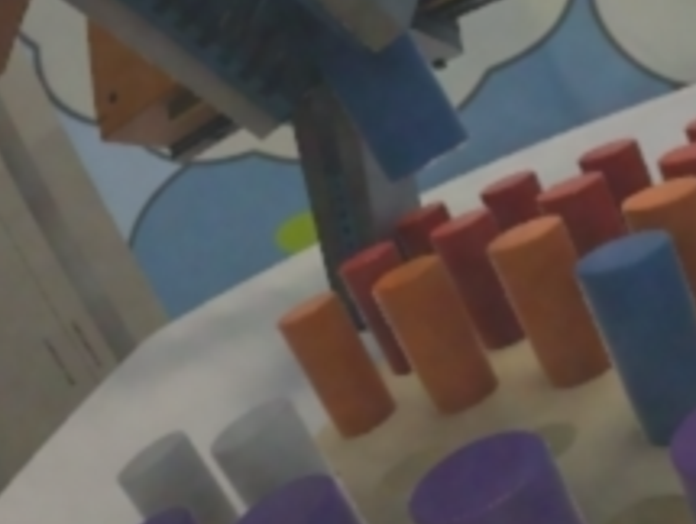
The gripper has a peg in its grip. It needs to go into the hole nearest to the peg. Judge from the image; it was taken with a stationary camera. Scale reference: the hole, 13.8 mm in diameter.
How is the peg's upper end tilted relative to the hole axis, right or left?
left

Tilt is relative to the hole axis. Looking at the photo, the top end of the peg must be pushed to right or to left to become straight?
right

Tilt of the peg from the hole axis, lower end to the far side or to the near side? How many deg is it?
8 deg to the near side

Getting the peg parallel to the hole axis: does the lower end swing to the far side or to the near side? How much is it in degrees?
8 deg to the far side

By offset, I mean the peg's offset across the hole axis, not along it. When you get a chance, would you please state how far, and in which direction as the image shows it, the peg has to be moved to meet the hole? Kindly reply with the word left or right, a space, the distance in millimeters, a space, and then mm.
left 4.3 mm

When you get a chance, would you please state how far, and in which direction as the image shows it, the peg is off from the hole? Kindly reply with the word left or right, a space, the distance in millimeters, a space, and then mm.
right 4.3 mm

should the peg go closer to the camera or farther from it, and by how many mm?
closer to the camera, 6.6 mm

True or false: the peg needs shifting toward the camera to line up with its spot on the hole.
True

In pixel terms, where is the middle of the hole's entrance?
(537, 446)

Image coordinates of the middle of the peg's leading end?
(432, 162)

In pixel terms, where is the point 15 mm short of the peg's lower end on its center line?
(383, 81)

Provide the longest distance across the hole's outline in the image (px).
84

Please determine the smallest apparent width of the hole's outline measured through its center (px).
36

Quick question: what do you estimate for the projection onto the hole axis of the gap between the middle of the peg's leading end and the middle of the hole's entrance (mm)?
48.5

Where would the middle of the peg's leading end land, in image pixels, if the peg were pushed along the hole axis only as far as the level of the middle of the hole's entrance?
(552, 420)

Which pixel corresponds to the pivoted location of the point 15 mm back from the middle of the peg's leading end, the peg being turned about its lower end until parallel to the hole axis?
(392, 76)
